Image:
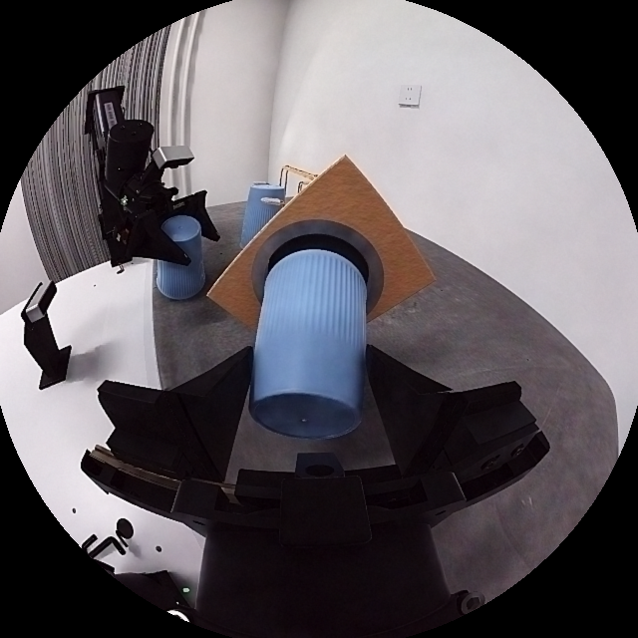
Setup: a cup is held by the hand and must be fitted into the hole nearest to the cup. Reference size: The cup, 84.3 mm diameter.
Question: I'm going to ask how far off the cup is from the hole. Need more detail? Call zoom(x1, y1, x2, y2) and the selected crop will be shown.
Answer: zoom(190, 150, 490, 450)
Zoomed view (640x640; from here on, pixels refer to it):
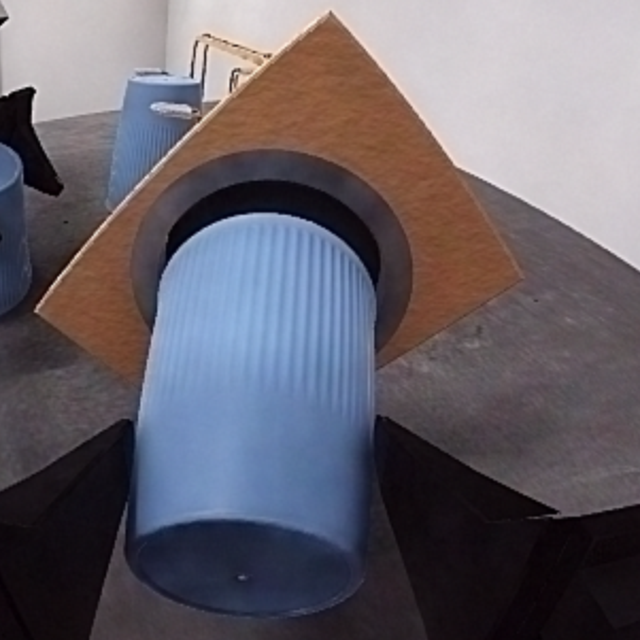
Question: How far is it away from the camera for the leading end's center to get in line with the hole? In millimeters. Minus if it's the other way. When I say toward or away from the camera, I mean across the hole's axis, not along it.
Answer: -9.4
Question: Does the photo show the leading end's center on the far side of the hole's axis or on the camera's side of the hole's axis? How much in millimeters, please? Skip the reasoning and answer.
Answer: 9.4 mm to the far side
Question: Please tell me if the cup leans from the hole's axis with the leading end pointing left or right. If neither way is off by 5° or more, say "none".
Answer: none
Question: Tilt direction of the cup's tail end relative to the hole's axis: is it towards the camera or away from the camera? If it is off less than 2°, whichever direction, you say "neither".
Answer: neither
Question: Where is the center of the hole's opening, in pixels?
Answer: (270, 288)
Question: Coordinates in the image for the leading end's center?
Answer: (266, 313)
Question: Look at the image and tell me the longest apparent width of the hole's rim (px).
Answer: 227
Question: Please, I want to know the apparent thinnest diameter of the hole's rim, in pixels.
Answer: 193
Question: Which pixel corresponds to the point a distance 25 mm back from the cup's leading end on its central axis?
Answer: (262, 354)
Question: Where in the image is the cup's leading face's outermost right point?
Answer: (373, 323)
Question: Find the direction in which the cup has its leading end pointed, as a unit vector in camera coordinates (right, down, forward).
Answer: [0.04, -0.64, 0.76]
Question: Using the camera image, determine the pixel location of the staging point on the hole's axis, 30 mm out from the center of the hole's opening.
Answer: (266, 337)
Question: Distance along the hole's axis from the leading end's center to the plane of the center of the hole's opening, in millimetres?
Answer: 3.2 mm
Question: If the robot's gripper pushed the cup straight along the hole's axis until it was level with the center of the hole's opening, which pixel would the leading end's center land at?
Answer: (266, 308)
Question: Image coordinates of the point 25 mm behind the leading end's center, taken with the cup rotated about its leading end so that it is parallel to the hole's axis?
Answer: (262, 355)
